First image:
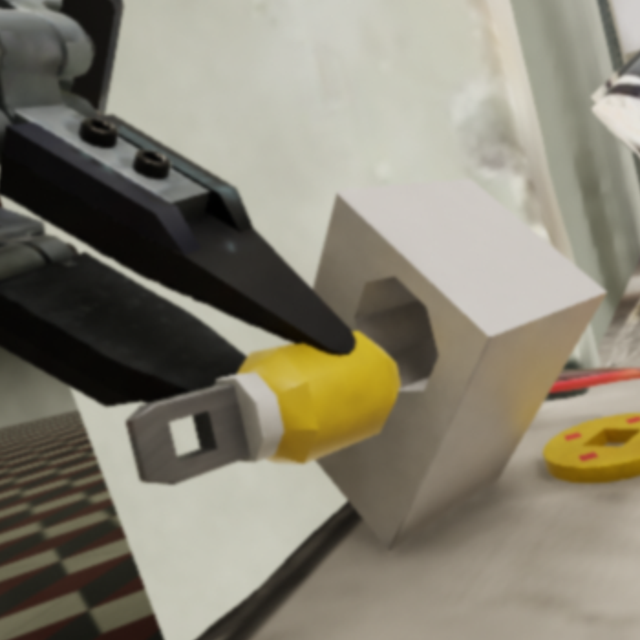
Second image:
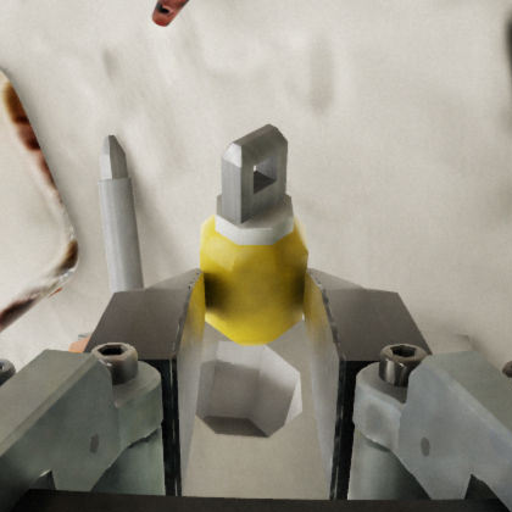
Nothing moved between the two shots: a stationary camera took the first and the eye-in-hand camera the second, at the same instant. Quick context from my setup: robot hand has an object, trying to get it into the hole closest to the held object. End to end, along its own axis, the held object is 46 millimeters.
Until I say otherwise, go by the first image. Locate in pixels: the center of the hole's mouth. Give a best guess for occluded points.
(394, 335)
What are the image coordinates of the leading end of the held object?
(381, 375)
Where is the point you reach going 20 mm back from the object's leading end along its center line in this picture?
(296, 401)
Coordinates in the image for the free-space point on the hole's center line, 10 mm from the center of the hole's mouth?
(356, 348)
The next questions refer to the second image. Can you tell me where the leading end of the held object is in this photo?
(251, 328)
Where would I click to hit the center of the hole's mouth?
(242, 386)
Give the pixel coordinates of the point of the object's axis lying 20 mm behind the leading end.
(253, 254)
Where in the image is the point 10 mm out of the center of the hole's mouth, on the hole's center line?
(248, 355)
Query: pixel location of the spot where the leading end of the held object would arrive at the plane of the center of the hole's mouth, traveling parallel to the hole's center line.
(245, 358)
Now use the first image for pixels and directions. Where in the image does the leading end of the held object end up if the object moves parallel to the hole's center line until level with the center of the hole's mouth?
(416, 361)
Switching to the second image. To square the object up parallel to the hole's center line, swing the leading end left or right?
Left
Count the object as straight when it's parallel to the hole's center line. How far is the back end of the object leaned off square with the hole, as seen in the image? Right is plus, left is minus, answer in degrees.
-7°
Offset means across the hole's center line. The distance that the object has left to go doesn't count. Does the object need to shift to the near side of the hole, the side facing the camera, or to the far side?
near
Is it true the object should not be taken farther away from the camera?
Yes
